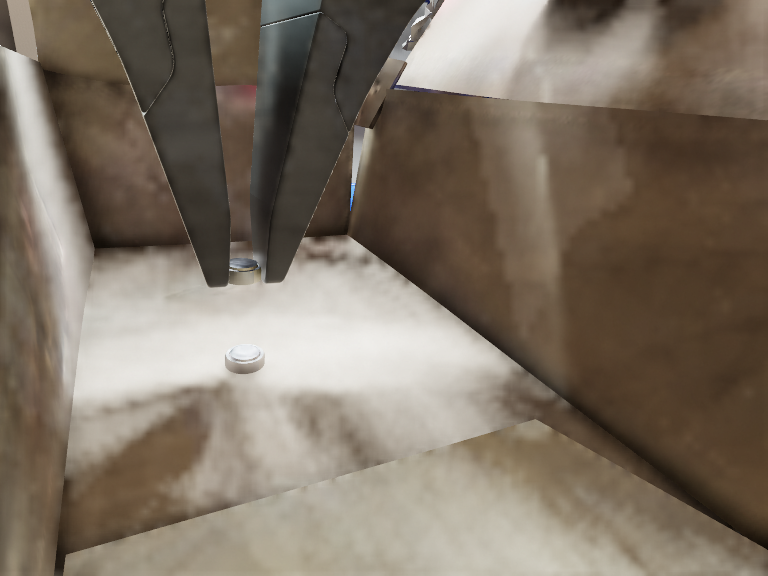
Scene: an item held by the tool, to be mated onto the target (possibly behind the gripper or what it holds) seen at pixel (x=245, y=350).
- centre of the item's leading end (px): (241,277)
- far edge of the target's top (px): (245,341)
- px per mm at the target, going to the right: 4.6
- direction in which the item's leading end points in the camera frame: [-0.13, 0.92, 0.38]
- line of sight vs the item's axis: 68°
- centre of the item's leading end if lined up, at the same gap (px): (245,281)
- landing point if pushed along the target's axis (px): (241,347)
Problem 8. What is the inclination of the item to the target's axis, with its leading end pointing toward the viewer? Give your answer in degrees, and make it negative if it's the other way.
1
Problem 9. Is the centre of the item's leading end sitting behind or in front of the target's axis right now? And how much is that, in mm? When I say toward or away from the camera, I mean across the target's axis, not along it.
behind, 1.7 mm
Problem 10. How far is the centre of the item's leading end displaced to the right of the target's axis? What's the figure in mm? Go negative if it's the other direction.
-0.7
